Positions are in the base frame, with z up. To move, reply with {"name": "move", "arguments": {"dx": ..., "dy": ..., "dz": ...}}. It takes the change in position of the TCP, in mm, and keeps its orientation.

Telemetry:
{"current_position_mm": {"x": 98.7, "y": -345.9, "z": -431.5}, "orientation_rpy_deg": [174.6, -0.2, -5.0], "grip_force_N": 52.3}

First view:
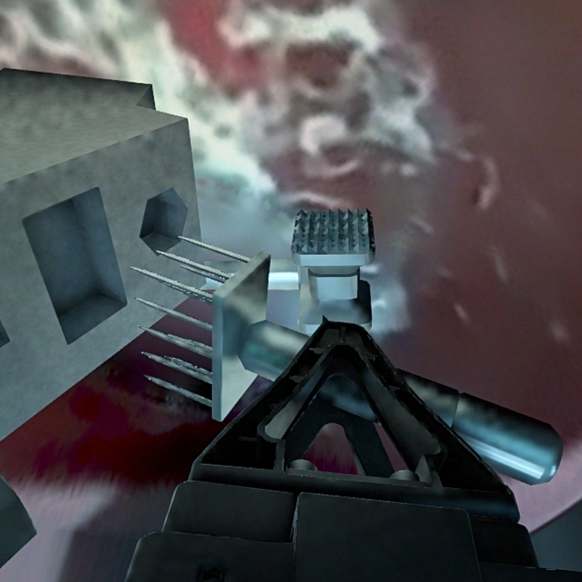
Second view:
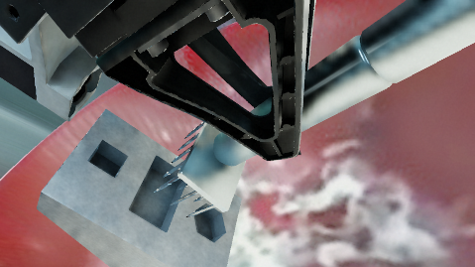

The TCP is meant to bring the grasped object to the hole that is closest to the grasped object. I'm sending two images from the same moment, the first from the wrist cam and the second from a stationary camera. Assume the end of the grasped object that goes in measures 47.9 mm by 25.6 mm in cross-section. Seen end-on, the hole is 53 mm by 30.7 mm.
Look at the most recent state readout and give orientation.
[174.6, -0.2, -5.0]
